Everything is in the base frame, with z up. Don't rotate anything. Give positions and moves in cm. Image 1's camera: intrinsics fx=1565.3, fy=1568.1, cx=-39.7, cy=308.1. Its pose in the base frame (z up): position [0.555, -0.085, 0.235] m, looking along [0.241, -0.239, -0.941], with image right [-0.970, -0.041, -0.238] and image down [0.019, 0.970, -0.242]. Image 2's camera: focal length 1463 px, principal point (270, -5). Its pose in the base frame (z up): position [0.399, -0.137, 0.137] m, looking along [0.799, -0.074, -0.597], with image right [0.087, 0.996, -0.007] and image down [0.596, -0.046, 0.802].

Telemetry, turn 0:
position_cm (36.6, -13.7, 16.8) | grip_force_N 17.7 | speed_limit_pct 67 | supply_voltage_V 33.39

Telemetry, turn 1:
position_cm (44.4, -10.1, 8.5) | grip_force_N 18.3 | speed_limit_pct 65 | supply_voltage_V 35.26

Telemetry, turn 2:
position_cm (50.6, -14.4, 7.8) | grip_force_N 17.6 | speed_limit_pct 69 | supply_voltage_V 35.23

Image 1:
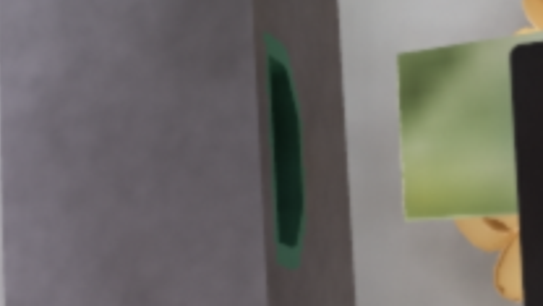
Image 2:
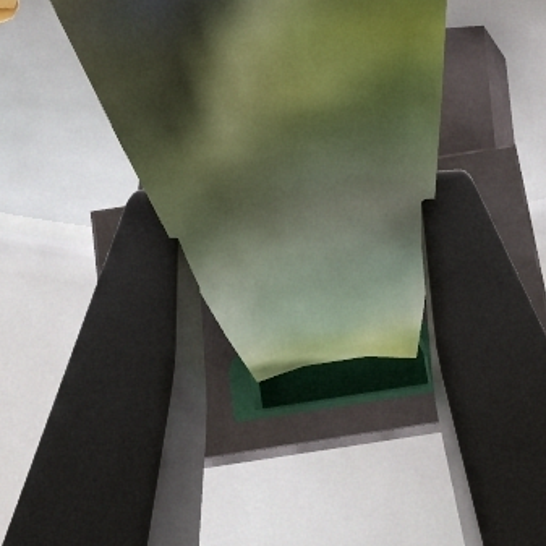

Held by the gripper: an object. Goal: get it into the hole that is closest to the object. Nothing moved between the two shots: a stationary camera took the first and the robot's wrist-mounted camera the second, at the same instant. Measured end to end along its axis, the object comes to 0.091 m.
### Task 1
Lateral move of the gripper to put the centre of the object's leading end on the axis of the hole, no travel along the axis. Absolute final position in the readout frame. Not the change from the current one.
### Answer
(50.6, -14.4, 7.8)
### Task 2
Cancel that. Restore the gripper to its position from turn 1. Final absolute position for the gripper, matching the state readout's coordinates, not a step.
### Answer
(44.4, -10.1, 8.5)
